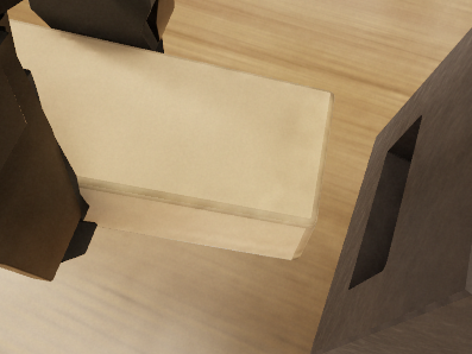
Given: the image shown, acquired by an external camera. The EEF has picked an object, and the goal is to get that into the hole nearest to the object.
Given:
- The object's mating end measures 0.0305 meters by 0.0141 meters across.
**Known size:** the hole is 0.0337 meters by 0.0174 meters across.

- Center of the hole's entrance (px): [386, 199]
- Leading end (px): [322, 172]

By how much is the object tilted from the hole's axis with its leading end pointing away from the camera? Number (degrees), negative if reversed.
-1
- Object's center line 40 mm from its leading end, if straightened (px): [116, 79]

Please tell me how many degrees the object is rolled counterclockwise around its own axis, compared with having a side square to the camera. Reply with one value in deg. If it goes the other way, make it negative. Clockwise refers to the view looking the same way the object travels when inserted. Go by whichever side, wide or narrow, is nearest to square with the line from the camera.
35

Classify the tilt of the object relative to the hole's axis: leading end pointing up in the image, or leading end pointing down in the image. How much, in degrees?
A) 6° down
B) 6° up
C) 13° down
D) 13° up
D

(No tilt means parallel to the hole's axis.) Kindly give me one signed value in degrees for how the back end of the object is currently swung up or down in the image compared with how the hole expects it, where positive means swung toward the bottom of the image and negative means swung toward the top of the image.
+13°

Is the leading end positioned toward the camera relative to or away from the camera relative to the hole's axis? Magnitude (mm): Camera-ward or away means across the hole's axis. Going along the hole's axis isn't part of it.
Toward, 3 mm

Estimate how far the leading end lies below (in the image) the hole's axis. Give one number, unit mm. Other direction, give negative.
0

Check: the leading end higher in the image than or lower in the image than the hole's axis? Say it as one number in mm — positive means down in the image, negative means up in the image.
0
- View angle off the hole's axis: 74°

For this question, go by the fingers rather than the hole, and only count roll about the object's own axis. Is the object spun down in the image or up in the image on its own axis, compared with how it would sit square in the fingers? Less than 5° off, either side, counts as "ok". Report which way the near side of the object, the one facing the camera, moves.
Up
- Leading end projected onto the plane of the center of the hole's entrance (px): [389, 203]

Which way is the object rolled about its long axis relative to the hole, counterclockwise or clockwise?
Counterclockwise

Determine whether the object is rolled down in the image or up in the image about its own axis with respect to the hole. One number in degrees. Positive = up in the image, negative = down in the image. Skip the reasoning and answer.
8
